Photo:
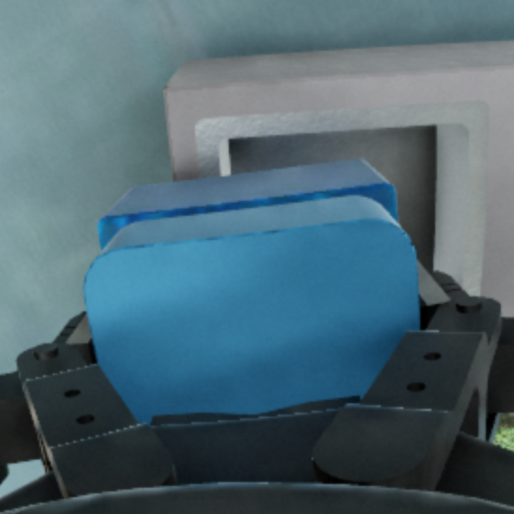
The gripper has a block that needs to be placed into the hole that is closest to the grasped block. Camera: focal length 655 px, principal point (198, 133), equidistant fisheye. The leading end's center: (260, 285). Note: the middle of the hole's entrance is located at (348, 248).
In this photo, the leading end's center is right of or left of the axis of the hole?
left
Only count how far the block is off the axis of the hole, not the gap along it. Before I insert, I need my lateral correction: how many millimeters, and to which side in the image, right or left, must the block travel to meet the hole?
25 mm, right
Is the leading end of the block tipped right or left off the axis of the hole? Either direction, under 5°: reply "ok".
ok
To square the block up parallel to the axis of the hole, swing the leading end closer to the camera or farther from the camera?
closer
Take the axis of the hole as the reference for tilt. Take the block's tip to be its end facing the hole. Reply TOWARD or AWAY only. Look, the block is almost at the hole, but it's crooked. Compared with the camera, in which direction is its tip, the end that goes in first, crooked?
AWAY
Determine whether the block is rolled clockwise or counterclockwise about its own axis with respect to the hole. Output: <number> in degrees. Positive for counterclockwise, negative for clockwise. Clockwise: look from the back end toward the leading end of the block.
3
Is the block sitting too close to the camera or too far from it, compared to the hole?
Too far
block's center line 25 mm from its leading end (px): (261, 320)
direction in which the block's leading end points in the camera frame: [0.09, -0.10, 0.99]
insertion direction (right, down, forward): [0.10, -0.25, 0.96]
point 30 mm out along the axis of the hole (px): (363, 300)
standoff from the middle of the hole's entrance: 8 mm
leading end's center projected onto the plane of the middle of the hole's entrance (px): (261, 272)
